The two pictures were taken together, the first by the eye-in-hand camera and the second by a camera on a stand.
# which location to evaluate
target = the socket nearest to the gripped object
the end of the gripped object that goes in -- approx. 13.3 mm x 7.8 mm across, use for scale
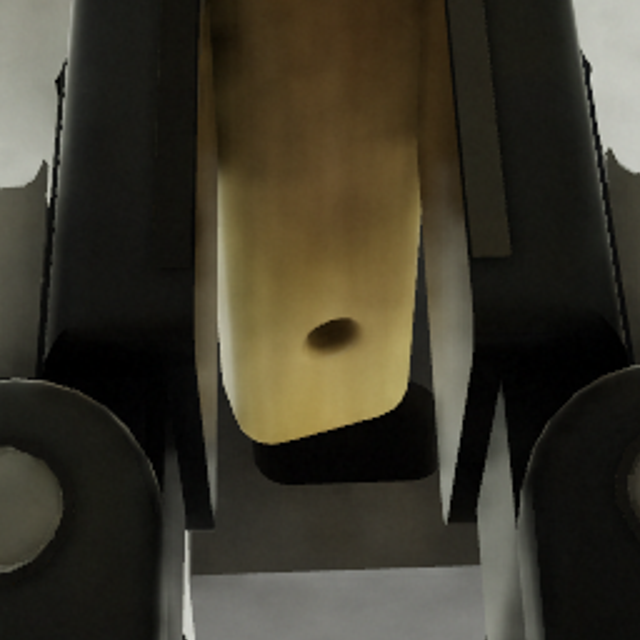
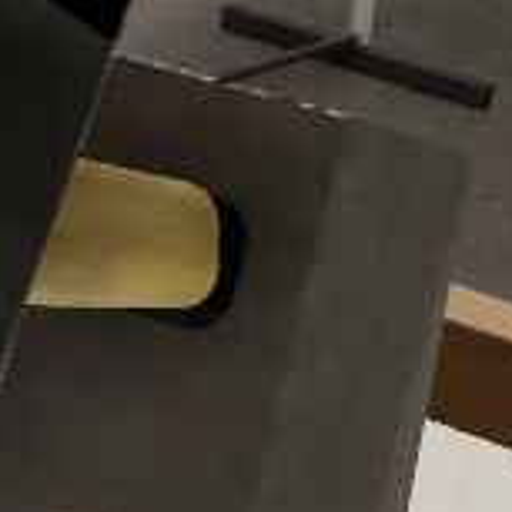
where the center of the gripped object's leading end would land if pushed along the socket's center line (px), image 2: [175, 252]
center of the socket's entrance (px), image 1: [347, 431]
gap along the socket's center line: 5 mm
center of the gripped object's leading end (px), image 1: [315, 399]
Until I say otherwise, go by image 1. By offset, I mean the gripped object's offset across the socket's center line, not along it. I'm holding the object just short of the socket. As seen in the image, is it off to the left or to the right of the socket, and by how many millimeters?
To the left, 2 mm
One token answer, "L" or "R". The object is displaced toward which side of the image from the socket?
L
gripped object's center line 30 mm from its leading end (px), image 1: [314, 124]
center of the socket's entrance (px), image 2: [143, 245]
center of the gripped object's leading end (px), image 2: [141, 248]
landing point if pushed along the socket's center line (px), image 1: [315, 434]
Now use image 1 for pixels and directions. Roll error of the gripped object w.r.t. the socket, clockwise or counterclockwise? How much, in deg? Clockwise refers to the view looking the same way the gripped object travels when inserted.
counterclockwise, 15.1°
